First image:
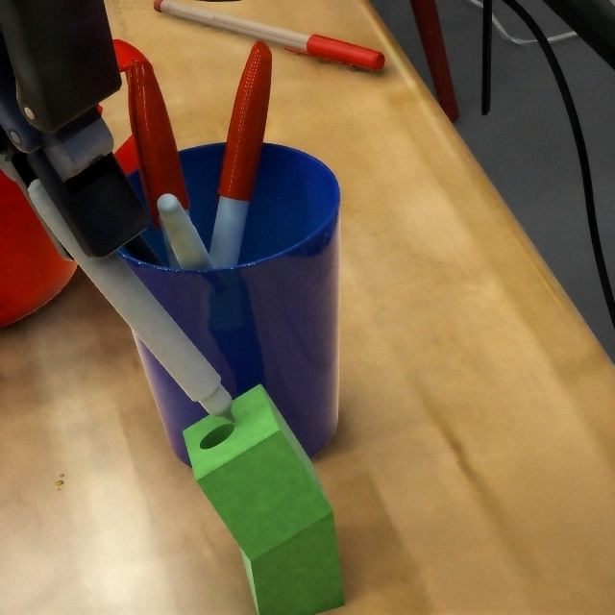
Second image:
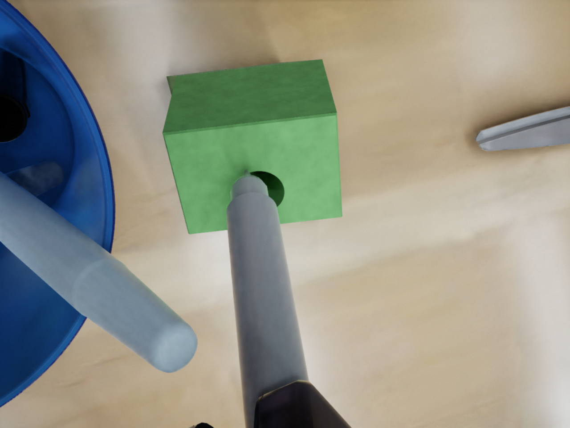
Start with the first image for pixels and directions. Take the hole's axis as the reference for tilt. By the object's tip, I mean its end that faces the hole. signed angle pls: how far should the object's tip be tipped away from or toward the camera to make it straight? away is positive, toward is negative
-4°
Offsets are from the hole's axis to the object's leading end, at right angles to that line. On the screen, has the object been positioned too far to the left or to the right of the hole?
It has been positioned too far to the right.
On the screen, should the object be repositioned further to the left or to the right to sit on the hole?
It should be repositioned further to the left.
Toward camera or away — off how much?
1.6 mm away from the camera.
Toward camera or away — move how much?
1.6 mm toward the camera.
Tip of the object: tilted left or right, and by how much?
Right by 6°
